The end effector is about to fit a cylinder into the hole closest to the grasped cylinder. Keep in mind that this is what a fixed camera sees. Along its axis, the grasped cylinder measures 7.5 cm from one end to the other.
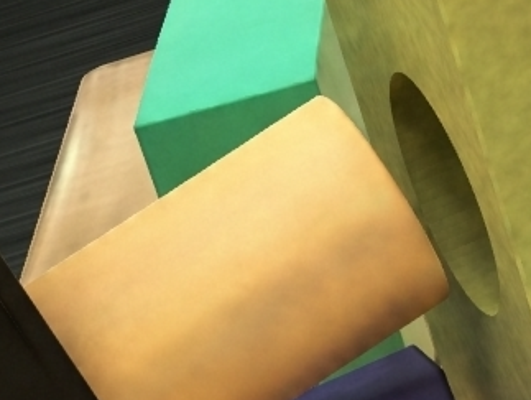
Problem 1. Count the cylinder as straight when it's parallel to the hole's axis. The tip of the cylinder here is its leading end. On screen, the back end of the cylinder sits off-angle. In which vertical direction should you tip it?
Up

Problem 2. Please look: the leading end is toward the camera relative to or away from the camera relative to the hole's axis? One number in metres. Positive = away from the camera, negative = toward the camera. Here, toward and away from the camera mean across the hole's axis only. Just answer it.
0.0097

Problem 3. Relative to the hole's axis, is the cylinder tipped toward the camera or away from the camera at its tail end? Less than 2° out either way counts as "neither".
Away

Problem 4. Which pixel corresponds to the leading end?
[386, 195]

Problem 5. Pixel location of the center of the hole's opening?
[443, 194]

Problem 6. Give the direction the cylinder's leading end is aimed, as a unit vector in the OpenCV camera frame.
[0.84, -0.53, 0.11]

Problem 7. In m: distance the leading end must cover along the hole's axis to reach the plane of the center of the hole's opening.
0.0070 m

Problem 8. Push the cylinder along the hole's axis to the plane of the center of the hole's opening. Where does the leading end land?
[423, 179]
